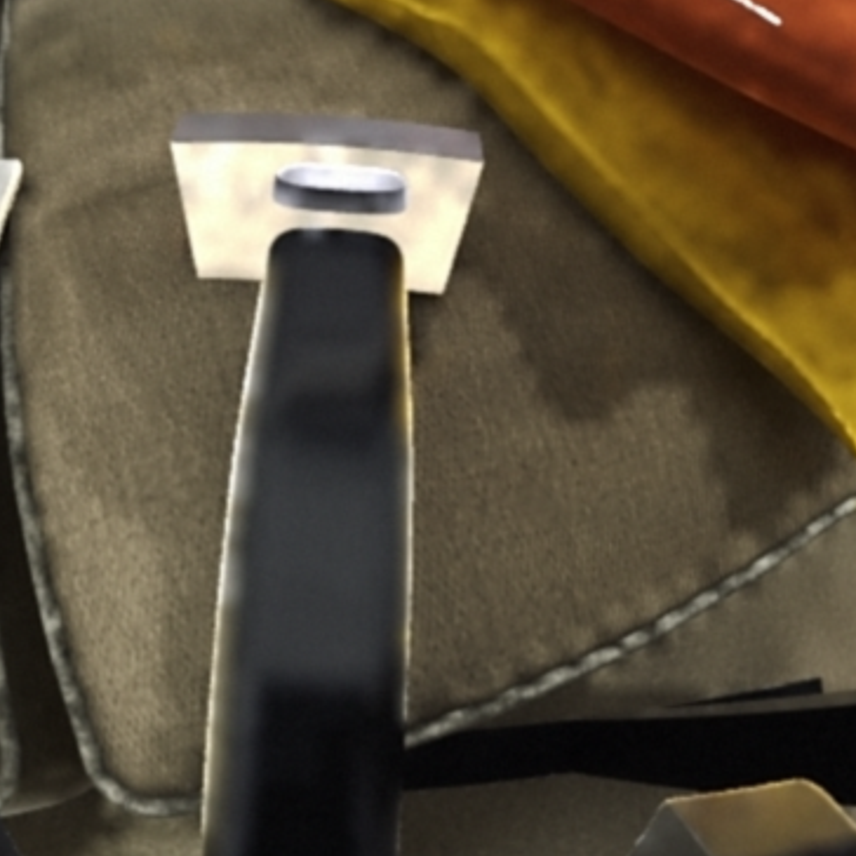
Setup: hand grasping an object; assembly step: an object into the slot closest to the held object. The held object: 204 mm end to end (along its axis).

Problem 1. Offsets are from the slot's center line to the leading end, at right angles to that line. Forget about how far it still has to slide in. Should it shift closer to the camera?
Yes

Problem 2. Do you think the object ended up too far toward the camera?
No

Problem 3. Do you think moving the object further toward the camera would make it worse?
No
